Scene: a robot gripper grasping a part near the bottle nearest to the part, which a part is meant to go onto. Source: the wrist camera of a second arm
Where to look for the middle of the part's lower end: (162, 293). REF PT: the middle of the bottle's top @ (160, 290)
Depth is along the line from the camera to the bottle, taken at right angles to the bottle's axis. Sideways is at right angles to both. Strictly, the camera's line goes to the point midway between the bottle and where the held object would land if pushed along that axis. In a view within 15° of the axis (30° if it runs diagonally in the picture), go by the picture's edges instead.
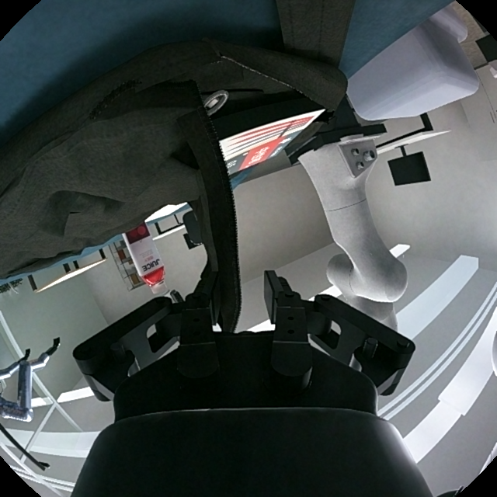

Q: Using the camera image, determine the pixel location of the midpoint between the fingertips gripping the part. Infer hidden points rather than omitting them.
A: (165, 297)
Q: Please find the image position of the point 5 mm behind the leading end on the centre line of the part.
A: (163, 295)
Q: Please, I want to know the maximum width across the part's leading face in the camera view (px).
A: 17 px
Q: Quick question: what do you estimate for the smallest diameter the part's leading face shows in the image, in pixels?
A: 3 px
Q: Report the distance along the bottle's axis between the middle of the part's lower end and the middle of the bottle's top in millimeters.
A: 9.7 mm
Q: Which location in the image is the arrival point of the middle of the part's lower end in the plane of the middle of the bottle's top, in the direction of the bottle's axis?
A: (160, 290)
